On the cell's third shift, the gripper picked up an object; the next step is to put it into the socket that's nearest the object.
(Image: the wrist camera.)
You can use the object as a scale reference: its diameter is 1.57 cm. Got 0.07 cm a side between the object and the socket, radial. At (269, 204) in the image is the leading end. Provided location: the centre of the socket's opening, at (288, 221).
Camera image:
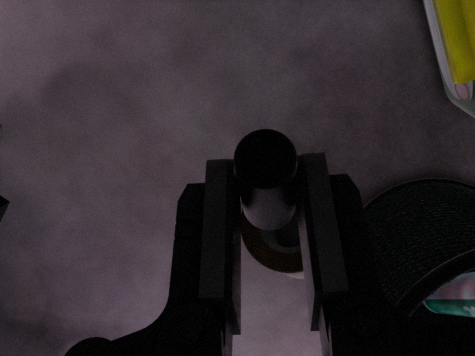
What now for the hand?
Swing the object's back end 9° to the left, pivoting on its leading end. Move the object 2.6 mm to the right and 1.8 mm toward the bottom of the picture. Then guide it straight in.
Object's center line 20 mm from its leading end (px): (267, 186)
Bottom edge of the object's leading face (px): (269, 230)
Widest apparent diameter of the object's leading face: 53 px
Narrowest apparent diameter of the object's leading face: 51 px
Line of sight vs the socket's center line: 12°

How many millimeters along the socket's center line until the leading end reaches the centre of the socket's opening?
Can't tell exactly when looking along the axis: about 7 to 24 mm. A side view would settle it.
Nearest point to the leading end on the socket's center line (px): (277, 209)
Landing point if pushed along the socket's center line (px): (280, 216)
